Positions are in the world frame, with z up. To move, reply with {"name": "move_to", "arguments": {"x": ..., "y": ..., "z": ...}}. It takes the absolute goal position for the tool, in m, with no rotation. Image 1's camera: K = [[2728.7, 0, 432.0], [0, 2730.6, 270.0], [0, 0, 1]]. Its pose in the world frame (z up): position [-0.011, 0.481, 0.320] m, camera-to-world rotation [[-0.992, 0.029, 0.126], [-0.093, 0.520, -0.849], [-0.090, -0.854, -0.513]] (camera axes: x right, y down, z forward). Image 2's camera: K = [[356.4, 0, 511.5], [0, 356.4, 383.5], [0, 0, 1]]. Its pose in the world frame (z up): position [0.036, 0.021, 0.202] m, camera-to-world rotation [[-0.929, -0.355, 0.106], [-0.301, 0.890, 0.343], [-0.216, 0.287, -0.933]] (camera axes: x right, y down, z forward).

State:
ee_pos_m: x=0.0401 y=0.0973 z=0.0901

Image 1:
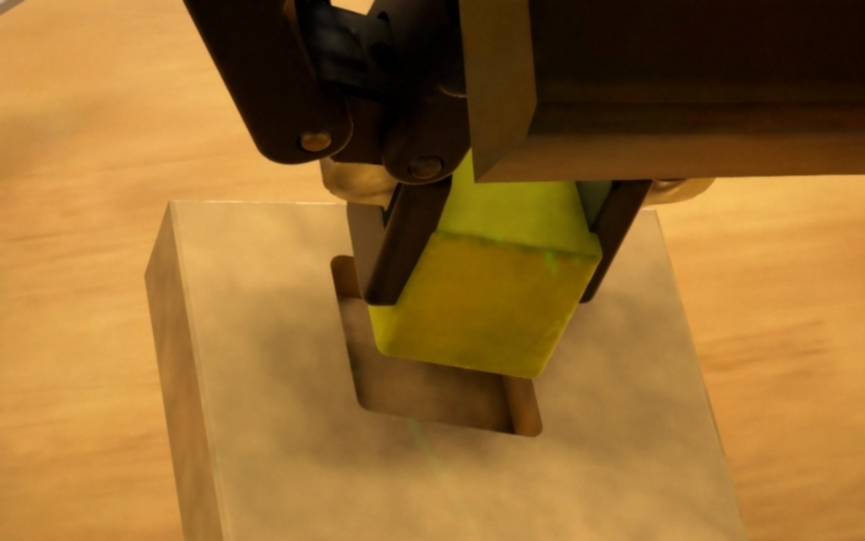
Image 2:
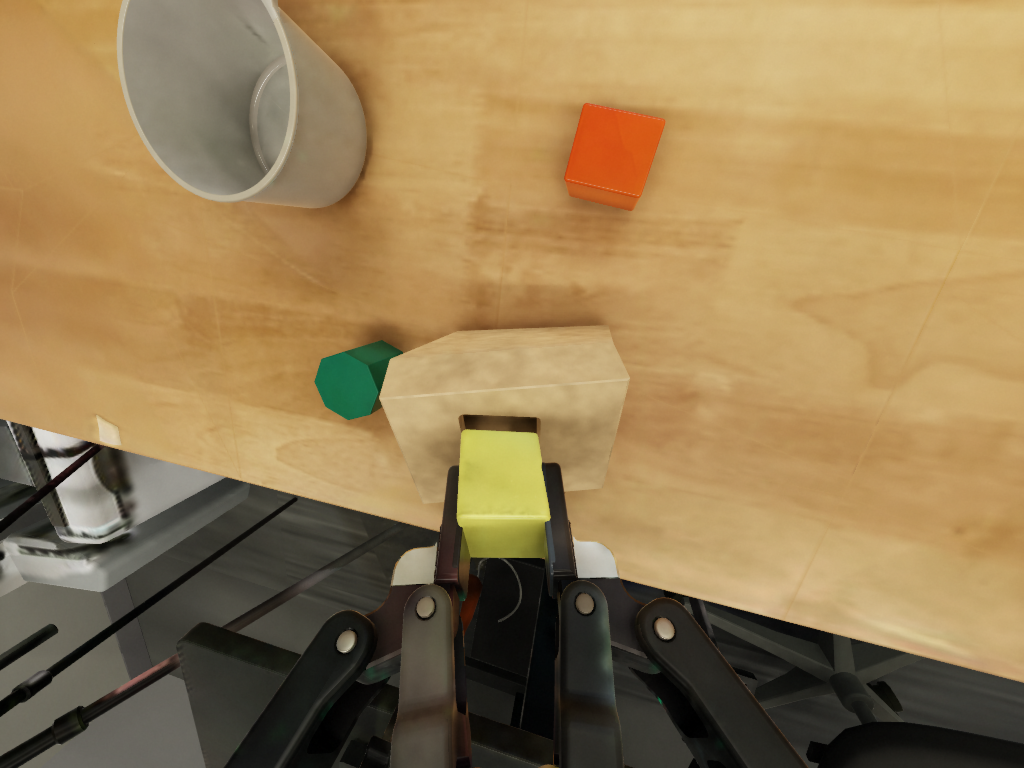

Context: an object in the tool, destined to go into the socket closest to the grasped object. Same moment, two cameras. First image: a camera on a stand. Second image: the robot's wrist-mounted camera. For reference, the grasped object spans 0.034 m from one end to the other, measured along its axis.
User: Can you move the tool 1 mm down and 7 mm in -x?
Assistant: {"name": "move_to", "arguments": {"x": 0.0331, "y": 0.0973, "z": 0.0891}}

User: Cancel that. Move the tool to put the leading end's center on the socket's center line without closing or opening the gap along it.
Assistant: {"name": "move_to", "arguments": {"x": 0.0391, "y": 0.1002, "z": 0.0886}}
